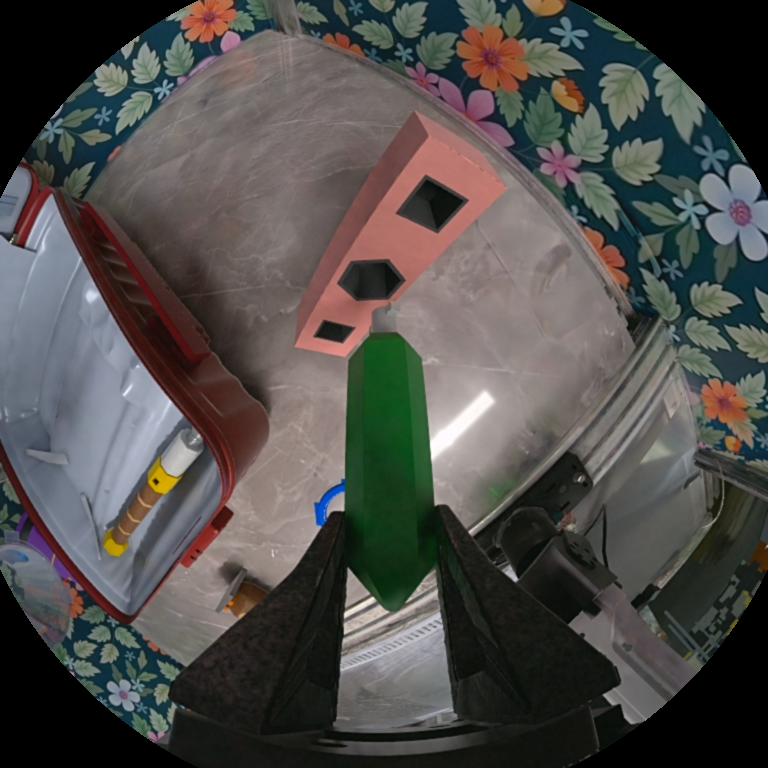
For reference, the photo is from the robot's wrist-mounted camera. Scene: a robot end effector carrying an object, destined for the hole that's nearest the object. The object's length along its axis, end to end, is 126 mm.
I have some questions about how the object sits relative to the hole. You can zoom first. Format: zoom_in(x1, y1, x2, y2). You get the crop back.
zoom_in(110, 200, 530, 620)
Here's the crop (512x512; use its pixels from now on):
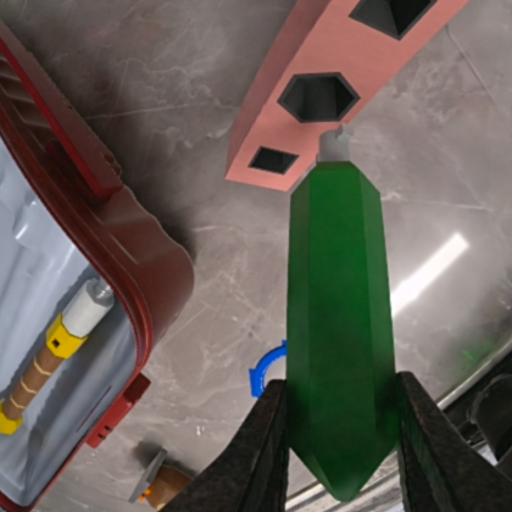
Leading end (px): (333, 139)
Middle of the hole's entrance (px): (318, 99)
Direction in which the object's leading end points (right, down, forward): [-0.02, -0.88, 0.48]
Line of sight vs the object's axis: 48°
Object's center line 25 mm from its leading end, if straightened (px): (336, 194)
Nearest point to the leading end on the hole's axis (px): (319, 143)
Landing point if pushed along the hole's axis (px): (331, 95)

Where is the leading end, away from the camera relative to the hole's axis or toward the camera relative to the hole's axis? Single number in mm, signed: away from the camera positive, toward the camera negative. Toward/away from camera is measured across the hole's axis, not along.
-2.1

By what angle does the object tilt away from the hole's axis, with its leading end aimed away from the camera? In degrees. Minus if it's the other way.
6

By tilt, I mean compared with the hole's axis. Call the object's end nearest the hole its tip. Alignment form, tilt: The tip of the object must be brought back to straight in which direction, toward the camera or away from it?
The tip must be brought back 6° toward the camera.

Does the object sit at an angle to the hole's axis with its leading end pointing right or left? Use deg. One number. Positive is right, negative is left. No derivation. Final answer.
1
